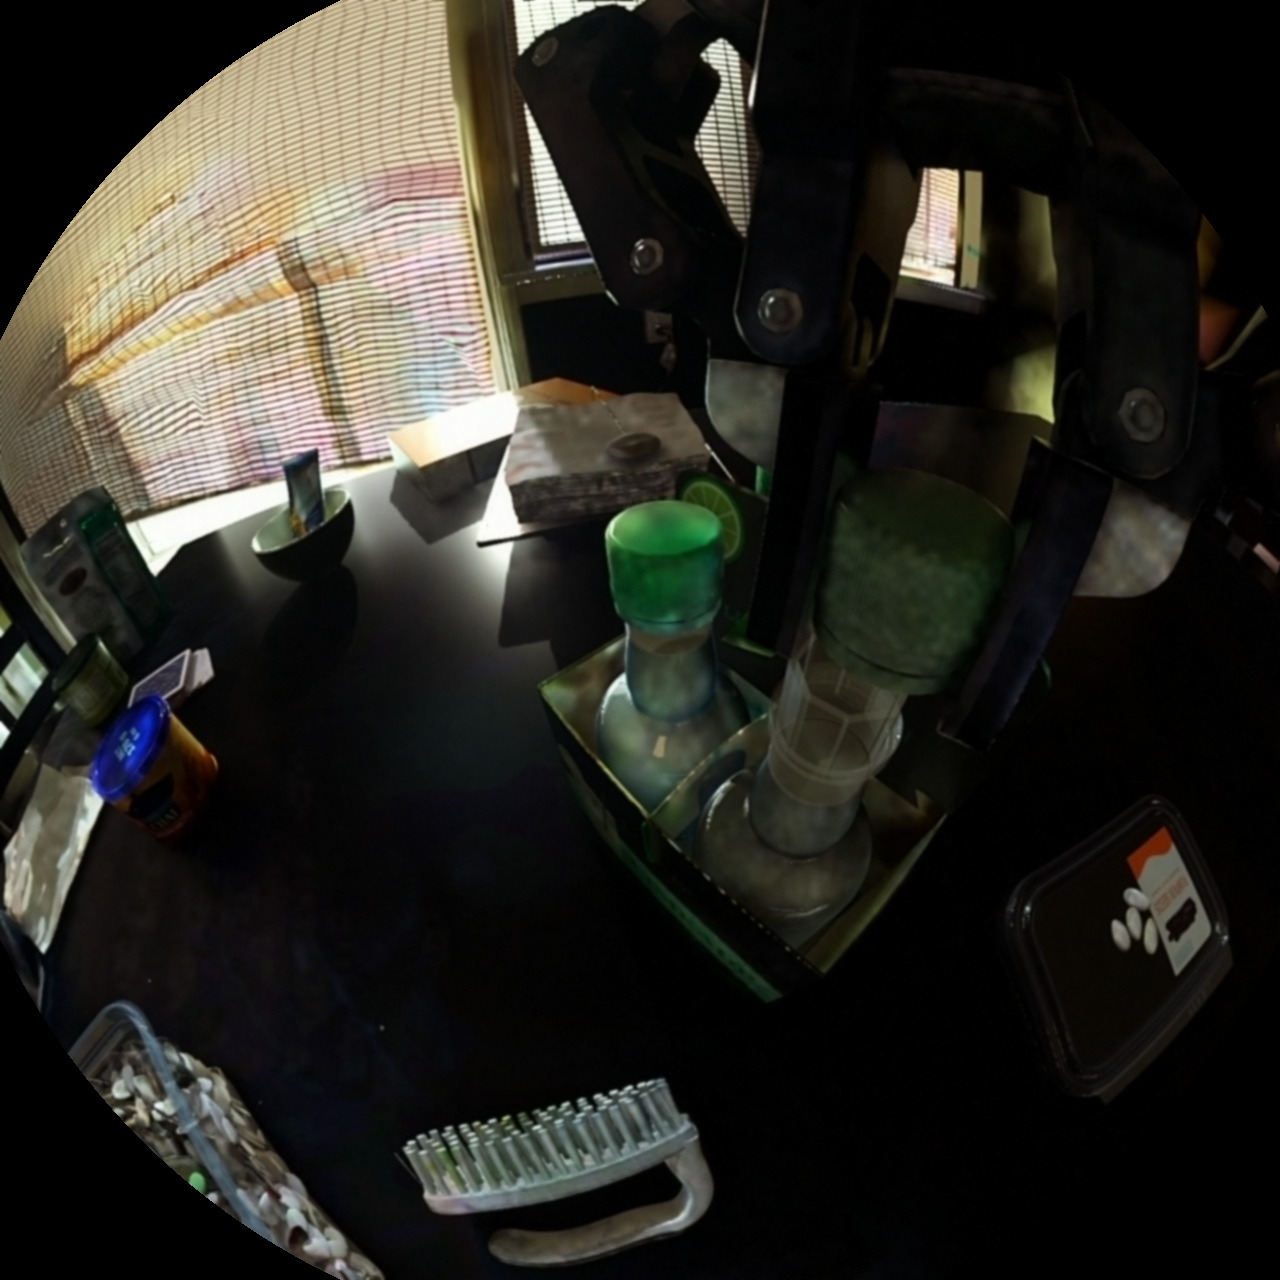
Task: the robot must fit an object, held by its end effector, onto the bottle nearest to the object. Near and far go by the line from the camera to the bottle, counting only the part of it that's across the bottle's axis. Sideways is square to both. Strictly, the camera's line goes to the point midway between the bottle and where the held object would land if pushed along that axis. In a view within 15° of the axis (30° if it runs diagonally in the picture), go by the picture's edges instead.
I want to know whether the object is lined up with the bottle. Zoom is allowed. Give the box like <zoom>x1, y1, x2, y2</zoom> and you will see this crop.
<zoom>620, 370, 1020, 770</zoom>
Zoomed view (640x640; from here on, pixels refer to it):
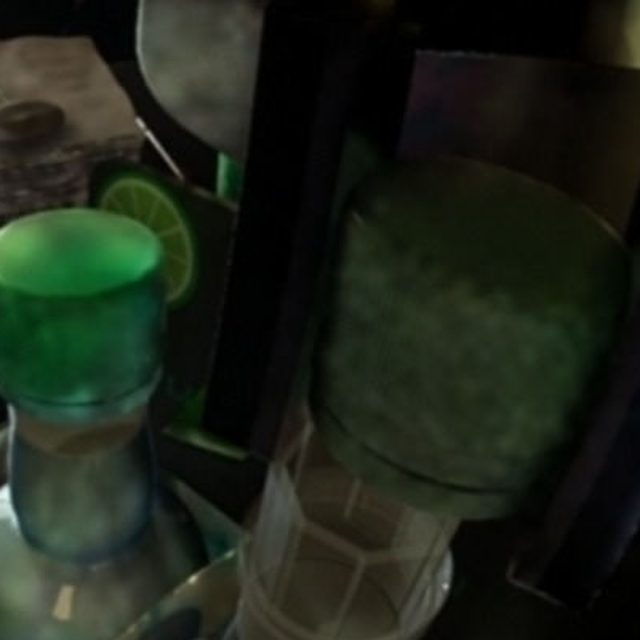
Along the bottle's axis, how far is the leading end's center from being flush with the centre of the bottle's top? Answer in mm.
9.4 mm
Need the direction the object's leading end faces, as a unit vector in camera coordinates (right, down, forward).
[0.08, 0.72, 0.69]
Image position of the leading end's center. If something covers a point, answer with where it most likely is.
[437, 415]
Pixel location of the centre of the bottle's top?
[372, 481]
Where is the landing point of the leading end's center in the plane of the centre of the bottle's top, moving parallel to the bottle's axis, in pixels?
[411, 486]
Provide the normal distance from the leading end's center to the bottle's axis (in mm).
4.2
